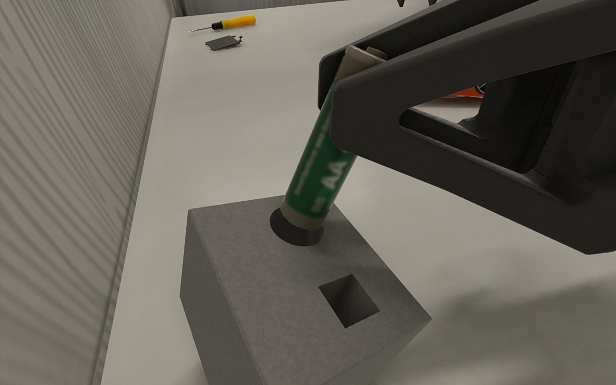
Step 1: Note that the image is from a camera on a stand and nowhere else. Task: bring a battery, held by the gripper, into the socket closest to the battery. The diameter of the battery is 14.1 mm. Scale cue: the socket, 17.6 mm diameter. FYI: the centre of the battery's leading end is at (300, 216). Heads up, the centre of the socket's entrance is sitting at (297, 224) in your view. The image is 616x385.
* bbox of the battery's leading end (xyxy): [279, 202, 321, 231]
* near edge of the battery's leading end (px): (296, 228)
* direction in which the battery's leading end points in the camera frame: [-0.37, 0.81, 0.44]
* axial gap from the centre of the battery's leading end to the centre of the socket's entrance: 0.004 m
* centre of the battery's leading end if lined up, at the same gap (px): (300, 216)
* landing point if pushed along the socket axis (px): (297, 224)
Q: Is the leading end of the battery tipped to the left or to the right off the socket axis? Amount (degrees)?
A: left, 3°
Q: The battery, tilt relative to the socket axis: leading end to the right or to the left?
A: left
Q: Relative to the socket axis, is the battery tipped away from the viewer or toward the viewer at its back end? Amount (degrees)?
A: away, 9°
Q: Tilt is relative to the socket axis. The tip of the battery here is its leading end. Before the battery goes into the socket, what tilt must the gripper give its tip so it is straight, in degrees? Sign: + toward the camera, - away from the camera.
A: -9°
